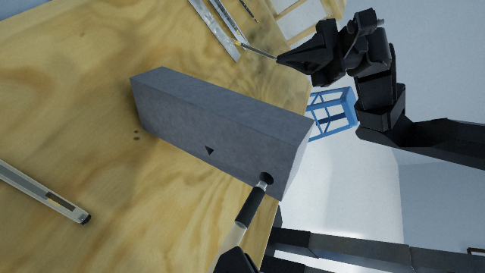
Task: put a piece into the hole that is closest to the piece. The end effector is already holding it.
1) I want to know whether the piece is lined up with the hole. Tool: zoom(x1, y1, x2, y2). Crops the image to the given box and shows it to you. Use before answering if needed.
zoom(210, 150, 310, 250)
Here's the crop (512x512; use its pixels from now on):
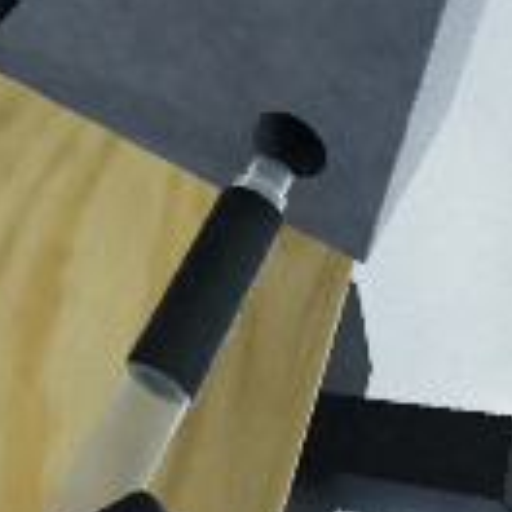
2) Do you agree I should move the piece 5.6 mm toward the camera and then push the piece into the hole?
Not yet. Tilt the piece's tail end 6° left and 10° toward the camera, pivoting on its leading end. Then make that move, and push it straight in.
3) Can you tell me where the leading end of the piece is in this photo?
(272, 170)
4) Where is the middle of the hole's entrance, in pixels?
(288, 144)
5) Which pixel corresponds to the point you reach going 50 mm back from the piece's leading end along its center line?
(109, 475)
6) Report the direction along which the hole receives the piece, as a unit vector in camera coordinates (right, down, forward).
[0.52, -0.50, 0.70]
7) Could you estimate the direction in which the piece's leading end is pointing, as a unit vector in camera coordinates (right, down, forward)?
[0.48, -0.66, 0.59]
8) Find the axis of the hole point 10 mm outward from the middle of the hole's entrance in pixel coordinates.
(258, 188)
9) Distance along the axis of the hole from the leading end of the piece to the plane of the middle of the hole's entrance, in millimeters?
1.3 mm
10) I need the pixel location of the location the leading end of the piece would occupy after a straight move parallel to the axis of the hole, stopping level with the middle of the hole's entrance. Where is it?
(276, 164)
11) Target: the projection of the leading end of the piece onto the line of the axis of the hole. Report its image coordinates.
(284, 150)
